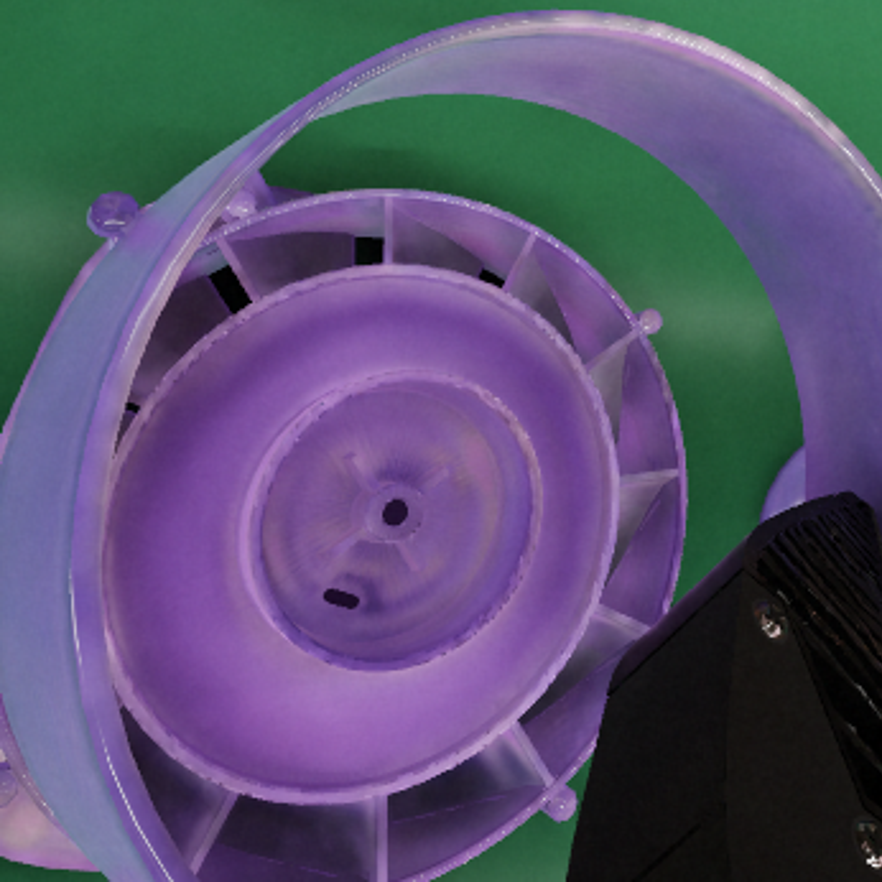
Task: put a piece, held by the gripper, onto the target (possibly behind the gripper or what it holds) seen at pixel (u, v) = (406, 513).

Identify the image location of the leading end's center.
(490, 466)
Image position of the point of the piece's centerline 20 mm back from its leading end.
(544, 463)
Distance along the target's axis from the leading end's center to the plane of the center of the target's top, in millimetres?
Hard to tell from nearly end-on: about 24 to 47 mm. A side view would settle it.
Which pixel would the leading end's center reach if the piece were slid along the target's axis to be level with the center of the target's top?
(438, 469)
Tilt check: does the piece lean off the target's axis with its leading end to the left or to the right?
Left
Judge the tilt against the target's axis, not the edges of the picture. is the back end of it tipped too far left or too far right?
right
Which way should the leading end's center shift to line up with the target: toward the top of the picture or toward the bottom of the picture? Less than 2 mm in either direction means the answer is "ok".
Down
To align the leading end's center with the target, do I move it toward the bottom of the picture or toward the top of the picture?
Down
